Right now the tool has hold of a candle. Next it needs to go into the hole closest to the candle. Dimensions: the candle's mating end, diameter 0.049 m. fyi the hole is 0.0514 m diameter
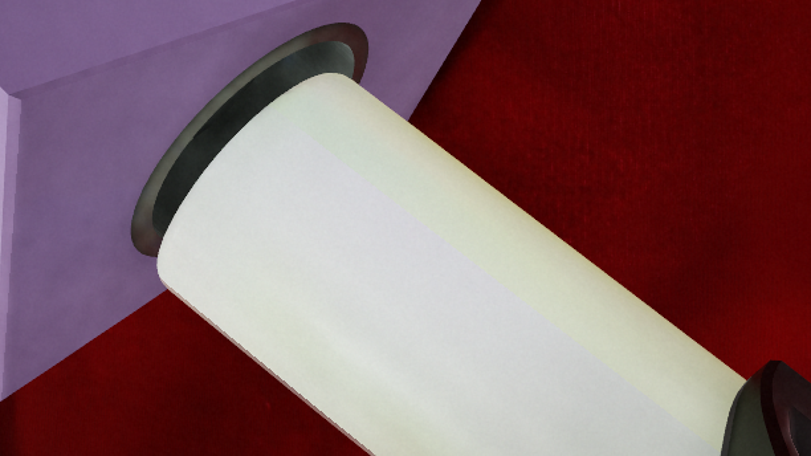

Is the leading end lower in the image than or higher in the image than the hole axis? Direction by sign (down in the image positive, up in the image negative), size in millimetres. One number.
5.1

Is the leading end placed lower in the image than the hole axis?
Yes

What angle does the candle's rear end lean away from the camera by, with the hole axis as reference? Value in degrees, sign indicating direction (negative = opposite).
0.6

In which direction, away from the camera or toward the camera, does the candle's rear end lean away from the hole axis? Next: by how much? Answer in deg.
0.6° away

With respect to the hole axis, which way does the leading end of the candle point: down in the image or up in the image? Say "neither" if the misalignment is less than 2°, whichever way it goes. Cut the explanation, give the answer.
Down

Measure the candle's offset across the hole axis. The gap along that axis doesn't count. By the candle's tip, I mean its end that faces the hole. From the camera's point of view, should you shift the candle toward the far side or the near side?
The far side

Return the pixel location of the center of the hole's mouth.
x=262, y=143

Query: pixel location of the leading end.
x=258, y=176

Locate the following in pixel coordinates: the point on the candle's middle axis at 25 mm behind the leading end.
x=365, y=261

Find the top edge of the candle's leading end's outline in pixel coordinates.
x=344, y=77

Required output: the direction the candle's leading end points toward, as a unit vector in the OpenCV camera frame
[-0.79, -0.60, 0.10]

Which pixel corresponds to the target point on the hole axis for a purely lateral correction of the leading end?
x=287, y=166
